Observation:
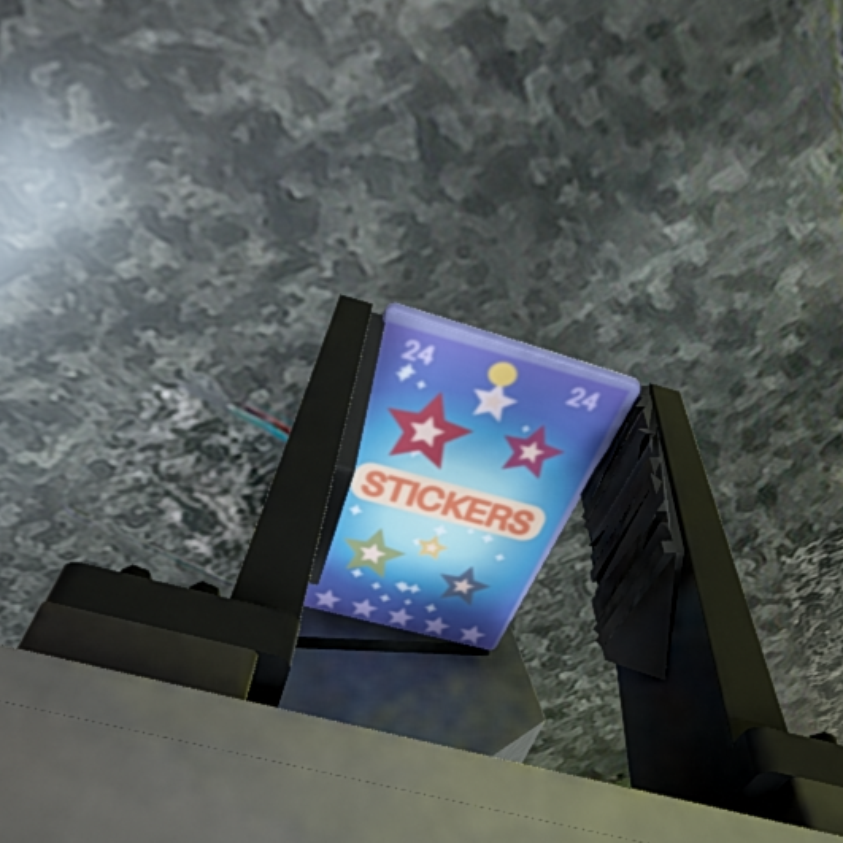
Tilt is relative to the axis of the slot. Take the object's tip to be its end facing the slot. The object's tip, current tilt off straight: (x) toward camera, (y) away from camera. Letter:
y
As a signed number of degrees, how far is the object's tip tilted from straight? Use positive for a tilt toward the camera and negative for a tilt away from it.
-5°
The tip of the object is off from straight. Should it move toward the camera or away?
toward
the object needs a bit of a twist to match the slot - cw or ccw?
ccw
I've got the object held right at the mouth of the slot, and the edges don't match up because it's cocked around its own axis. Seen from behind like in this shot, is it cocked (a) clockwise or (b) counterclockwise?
a
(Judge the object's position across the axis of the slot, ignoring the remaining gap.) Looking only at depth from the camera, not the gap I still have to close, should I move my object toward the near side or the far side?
Toward the near side.
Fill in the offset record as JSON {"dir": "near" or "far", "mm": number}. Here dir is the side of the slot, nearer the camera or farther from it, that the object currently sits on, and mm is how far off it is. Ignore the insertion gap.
{"dir": "far", "mm": 5}
